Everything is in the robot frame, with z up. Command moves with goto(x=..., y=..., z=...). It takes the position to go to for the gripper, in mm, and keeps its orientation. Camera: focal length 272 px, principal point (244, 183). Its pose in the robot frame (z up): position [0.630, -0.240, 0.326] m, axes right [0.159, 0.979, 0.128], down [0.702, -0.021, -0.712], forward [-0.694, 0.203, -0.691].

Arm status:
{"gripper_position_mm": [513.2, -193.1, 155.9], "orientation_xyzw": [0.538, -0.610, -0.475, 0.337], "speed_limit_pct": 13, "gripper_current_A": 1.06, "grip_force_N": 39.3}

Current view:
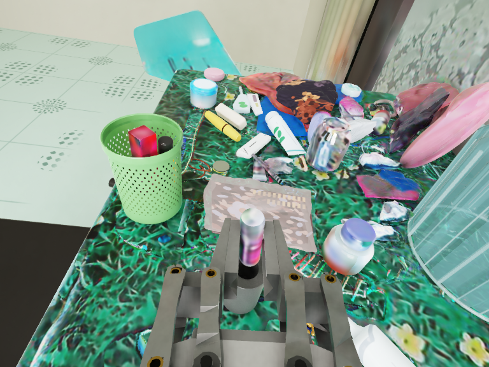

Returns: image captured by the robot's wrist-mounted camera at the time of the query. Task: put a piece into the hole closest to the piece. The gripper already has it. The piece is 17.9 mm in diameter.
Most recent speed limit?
13%

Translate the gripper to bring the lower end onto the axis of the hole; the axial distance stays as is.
goto(x=512.8, y=-192.7, z=155.9)

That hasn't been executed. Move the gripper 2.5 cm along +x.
goto(x=538.2, y=-193.1, z=155.9)
